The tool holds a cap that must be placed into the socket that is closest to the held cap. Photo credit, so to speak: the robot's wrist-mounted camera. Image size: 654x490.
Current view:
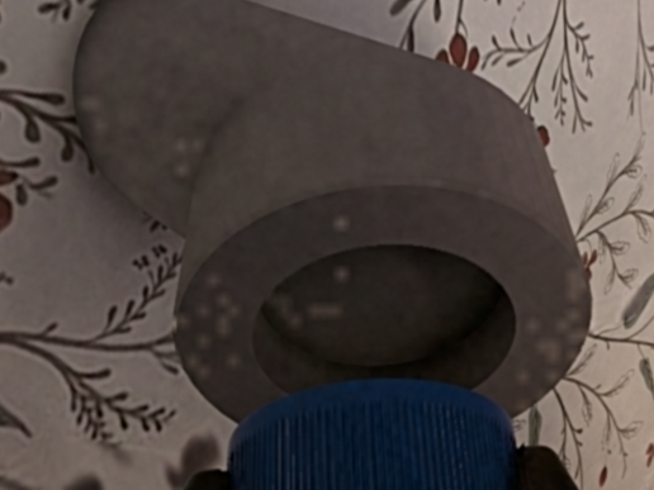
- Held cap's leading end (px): (371, 444)
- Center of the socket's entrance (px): (384, 337)
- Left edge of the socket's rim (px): (252, 347)
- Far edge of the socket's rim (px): (389, 416)
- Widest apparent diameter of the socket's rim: 264 px
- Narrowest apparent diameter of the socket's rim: 170 px
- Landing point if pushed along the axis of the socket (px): (364, 327)

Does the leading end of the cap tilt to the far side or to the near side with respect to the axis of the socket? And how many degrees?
9.8° to the near side

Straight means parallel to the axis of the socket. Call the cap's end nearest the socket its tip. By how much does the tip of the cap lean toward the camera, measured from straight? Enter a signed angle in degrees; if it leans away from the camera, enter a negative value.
9.8°

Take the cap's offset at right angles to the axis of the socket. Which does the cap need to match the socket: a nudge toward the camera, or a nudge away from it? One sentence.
It needs a nudge away from the camera.

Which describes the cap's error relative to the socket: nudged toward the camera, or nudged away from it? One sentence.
It's nudged toward the camera.
